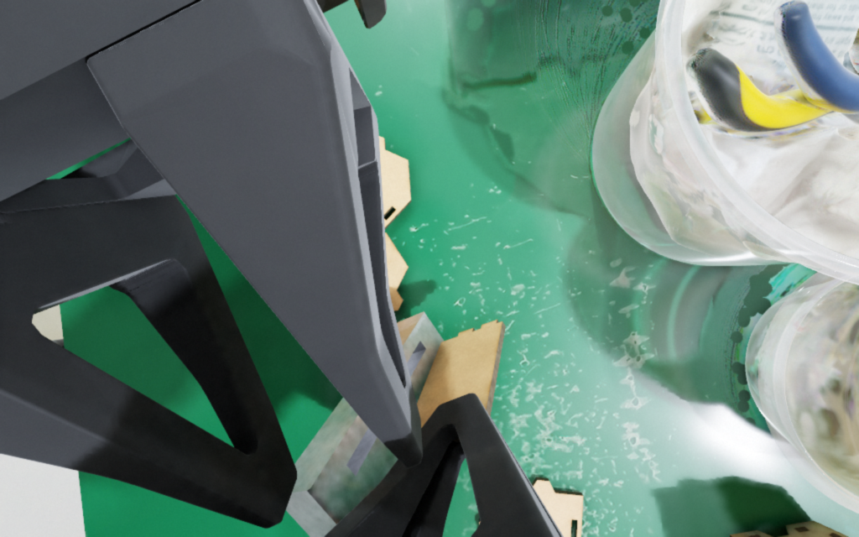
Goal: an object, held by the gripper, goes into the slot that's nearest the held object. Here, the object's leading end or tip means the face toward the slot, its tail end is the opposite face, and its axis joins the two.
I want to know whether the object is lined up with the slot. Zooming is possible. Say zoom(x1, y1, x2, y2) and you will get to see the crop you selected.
zoom(210, 280, 460, 530)
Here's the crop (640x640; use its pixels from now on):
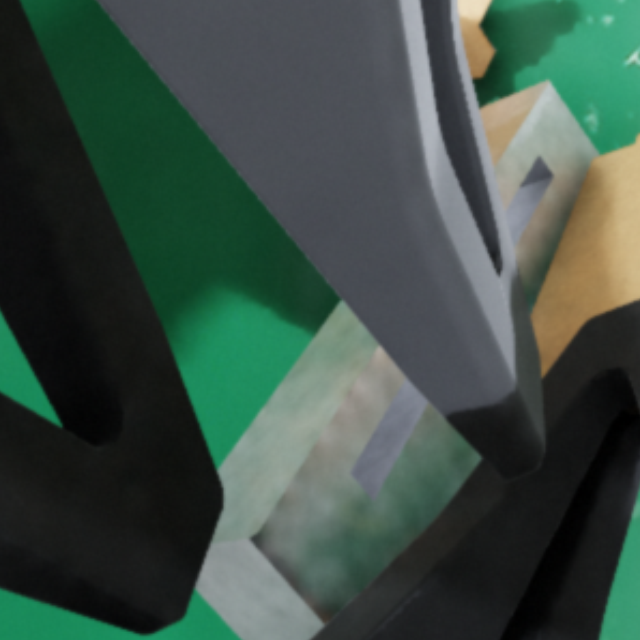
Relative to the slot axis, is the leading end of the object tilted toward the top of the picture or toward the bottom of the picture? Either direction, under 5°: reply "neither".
neither
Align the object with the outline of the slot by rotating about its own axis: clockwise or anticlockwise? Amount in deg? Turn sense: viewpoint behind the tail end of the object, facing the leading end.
Clockwise, 2°
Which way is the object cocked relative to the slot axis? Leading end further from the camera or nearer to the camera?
Nearer
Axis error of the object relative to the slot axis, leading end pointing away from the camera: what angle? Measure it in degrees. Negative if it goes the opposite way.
-4
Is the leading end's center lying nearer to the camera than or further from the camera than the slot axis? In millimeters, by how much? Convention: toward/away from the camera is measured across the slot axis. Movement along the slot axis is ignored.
Further, 17 mm
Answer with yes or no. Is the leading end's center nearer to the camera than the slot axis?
No
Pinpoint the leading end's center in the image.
(555, 271)
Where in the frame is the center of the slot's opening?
(471, 296)
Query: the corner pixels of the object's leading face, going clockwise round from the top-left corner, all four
(593, 158), (601, 170), (504, 424), (493, 409)
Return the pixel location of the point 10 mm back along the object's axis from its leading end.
(609, 256)
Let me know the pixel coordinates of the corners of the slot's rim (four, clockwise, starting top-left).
(539, 154), (554, 175), (373, 501), (349, 472)
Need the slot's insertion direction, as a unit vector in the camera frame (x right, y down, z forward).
[-0.77, 0.38, 0.51]
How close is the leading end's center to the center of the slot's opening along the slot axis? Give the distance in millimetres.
2 mm
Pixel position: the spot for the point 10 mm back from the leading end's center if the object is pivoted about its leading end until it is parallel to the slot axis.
(607, 256)
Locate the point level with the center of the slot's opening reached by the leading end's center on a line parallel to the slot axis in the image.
(544, 274)
